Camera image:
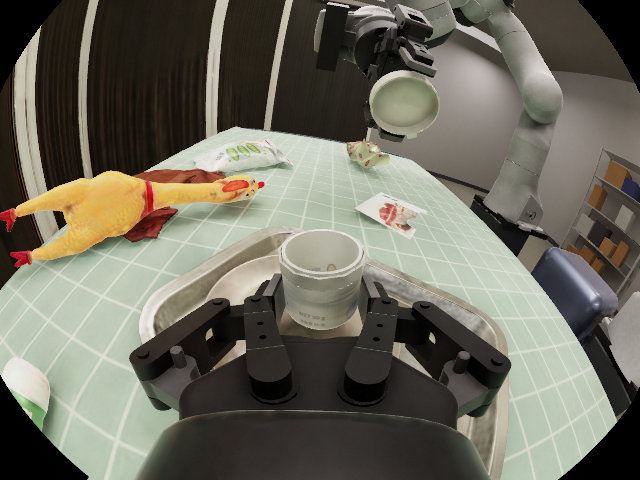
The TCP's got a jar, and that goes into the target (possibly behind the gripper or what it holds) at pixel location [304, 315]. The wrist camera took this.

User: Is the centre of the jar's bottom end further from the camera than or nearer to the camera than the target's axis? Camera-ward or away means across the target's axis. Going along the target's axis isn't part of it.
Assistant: Further

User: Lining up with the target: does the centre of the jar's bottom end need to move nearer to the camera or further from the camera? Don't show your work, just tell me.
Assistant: Nearer

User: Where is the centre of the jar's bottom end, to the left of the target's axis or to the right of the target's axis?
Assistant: Right

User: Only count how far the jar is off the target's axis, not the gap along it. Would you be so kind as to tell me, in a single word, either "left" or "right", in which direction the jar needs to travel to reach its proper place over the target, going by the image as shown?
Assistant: left

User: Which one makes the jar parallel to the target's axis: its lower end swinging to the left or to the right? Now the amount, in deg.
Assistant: Left, 10°

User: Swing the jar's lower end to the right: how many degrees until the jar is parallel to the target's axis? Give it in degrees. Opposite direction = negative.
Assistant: -10

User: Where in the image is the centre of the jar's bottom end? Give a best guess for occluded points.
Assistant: (321, 305)

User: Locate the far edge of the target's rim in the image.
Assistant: (319, 258)

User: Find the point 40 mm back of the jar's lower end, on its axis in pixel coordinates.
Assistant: (322, 257)

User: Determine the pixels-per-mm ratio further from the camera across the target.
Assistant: 1.1

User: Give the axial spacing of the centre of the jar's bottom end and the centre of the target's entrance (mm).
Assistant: 5.5 mm

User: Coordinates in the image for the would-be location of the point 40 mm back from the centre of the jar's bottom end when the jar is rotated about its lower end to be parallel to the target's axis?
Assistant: (333, 259)
